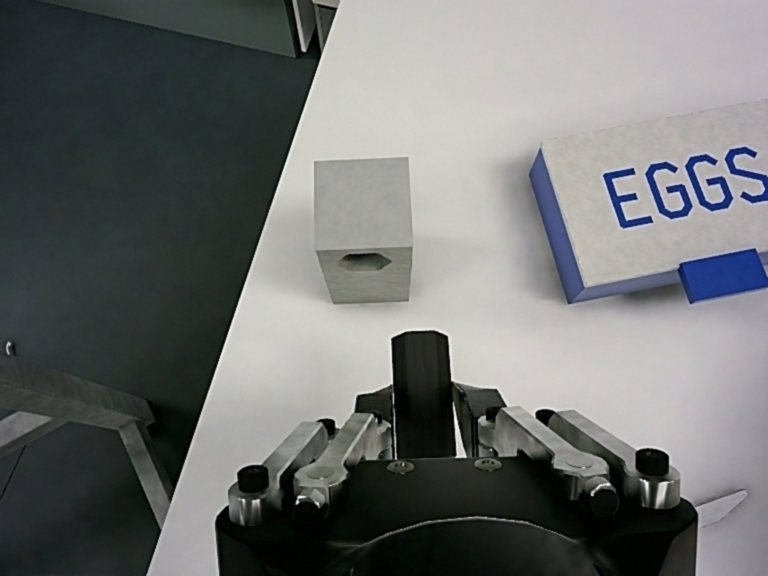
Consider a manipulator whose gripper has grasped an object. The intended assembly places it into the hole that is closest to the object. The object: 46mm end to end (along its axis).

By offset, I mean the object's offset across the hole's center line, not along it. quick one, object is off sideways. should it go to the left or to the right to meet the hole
to the left

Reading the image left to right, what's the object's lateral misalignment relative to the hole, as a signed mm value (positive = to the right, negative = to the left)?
+21.2 mm

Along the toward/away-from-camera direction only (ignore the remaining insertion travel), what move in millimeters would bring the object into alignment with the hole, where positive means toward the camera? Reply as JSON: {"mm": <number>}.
{"mm": -10.0}

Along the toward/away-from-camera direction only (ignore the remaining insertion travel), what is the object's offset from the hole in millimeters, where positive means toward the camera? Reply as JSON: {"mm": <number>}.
{"mm": 10.0}
